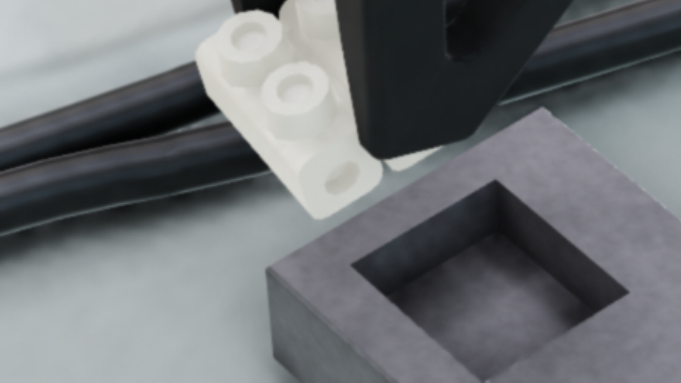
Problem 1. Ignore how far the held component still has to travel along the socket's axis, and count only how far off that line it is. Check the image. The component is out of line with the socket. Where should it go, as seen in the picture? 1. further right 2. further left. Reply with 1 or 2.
1
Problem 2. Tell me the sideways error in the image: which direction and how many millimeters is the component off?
Left, 16.7 mm
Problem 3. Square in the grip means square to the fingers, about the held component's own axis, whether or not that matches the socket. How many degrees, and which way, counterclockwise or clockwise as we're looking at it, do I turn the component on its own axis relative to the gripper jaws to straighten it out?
3.7 degrees counterclockwise
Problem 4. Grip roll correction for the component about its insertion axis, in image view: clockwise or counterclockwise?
counterclockwise
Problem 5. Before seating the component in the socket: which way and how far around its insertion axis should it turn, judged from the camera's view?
counterclockwise 6.8°
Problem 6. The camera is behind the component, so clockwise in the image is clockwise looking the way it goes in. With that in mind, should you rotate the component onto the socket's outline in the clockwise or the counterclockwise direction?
Rotate it in the counterclockwise direction.
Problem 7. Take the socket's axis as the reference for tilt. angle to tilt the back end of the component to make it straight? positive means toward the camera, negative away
-5.7°
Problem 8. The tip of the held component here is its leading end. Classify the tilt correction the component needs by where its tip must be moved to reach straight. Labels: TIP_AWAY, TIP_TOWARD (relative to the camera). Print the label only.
TIP_TOWARD
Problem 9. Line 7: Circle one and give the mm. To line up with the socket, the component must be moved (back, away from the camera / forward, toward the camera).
Forward, toward the camera, 8.8 mm
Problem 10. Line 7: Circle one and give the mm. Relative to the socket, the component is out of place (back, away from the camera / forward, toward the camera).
Back, away from the camera, 8.8 mm
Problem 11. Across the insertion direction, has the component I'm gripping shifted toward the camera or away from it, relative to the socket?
It has shifted away from the camera.
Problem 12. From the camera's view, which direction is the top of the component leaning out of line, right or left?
Left
